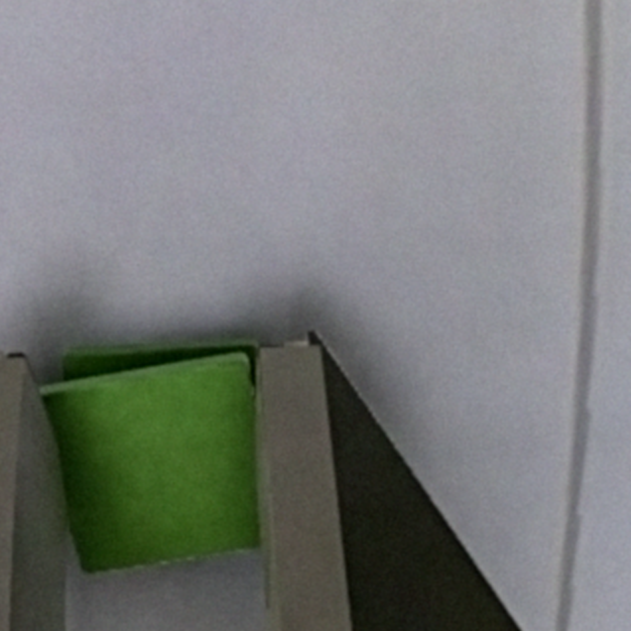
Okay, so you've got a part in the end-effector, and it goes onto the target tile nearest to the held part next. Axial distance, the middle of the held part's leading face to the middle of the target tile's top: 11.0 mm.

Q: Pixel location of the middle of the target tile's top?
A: (165,439)

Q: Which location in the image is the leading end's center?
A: (160,463)

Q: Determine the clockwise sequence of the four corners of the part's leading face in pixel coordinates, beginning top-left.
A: (33,386), (246,350), (278,532), (85,563)

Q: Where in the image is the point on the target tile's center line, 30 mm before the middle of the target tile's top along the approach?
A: (161,562)

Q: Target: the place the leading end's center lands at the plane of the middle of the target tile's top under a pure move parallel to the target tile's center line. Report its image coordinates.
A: (162,425)

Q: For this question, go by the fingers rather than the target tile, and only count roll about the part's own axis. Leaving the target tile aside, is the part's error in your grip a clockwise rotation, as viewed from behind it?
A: No

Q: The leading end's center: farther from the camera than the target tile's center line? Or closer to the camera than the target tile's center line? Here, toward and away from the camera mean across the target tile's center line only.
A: closer

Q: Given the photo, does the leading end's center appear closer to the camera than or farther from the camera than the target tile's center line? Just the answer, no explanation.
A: closer

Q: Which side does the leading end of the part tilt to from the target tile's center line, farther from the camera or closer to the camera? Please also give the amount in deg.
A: closer, 2 degrees

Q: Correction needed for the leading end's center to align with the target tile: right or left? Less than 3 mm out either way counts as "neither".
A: neither

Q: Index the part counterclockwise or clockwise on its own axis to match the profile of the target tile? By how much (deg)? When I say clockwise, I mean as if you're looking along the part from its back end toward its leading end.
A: clockwise, 8 degrees

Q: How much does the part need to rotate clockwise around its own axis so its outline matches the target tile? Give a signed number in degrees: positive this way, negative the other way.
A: +8

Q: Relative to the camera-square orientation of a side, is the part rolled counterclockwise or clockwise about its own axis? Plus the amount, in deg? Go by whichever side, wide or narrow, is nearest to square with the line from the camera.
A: counterclockwise, 16 degrees

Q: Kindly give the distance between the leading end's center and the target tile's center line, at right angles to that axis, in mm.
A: 2.1 mm
